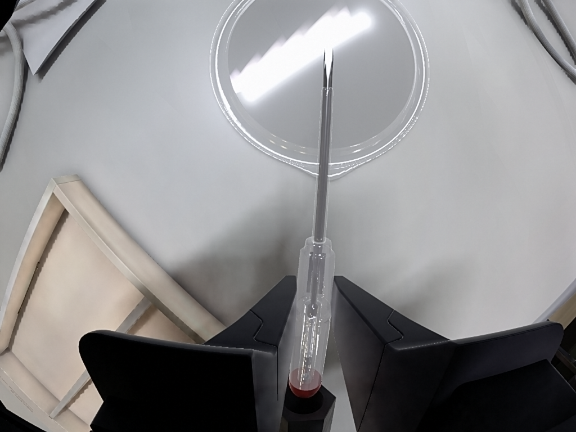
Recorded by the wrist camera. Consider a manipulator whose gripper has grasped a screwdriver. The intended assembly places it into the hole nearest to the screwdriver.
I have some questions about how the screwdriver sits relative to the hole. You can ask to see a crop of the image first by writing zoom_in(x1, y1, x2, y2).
zoom_in(210, 272, 370, 432)
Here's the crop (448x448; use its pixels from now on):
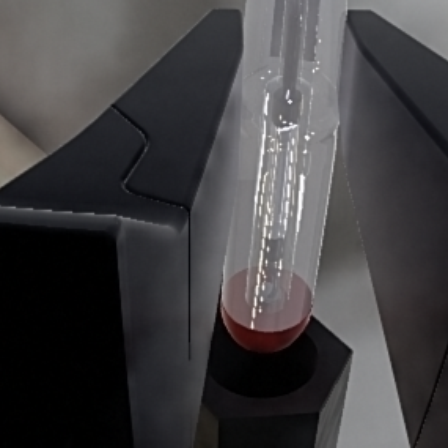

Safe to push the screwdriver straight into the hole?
No. Tilt the screwdriver's back end 5° away from the camera, pivoting on its leading end. Then slide it straight in.
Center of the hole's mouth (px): (261, 356)
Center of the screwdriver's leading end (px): (263, 328)
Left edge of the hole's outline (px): (203, 352)
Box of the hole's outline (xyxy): [203, 317, 318, 398]
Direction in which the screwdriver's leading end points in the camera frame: [-0.03, 0.95, 0.30]
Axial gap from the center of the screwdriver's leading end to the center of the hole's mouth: 7 mm
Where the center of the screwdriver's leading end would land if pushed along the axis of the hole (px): (261, 354)
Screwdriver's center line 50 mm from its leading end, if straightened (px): (277, 82)
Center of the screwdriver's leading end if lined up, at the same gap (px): (262, 330)
